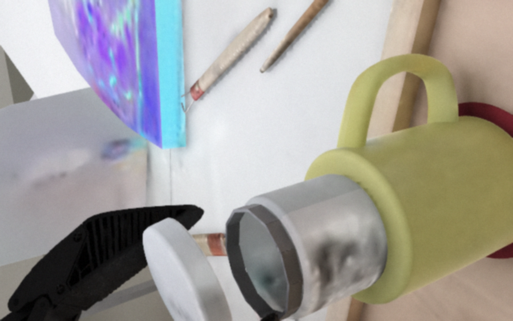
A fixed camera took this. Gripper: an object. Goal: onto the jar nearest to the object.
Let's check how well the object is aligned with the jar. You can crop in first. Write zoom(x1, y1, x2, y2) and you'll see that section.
zoom(100, 111, 310, 321)
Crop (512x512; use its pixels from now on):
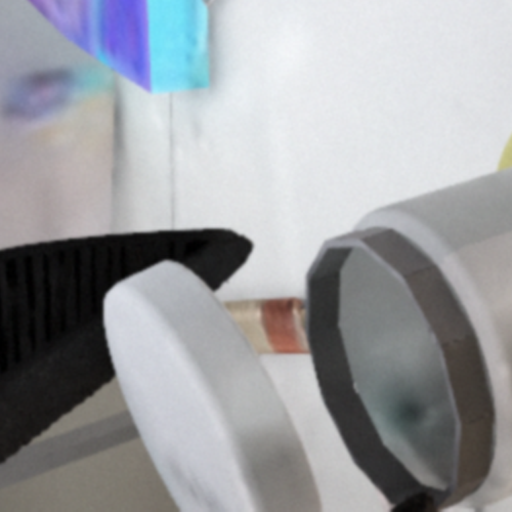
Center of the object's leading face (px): (233, 413)
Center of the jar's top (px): (376, 375)
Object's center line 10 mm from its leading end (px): (184, 440)
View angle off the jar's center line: 63.7 degrees
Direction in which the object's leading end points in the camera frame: [0.82, -0.38, 0.44]
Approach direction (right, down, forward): [0.84, -0.23, 0.50]
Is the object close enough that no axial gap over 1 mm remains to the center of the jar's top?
No
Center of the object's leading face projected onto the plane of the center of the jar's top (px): (360, 365)
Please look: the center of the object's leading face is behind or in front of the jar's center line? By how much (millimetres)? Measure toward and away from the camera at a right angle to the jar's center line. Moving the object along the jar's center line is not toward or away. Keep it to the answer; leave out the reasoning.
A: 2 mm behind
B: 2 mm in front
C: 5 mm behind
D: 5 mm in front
C
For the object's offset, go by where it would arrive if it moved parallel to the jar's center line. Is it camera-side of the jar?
No.
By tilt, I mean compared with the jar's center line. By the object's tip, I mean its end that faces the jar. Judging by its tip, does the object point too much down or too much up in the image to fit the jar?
up
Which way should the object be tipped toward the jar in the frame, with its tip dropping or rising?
dropping
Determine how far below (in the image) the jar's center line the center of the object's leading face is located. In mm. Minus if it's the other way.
-3
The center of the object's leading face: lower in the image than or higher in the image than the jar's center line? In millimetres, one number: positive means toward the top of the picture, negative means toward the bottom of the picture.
3
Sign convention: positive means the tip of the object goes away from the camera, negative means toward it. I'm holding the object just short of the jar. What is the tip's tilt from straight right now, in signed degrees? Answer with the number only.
-5.1
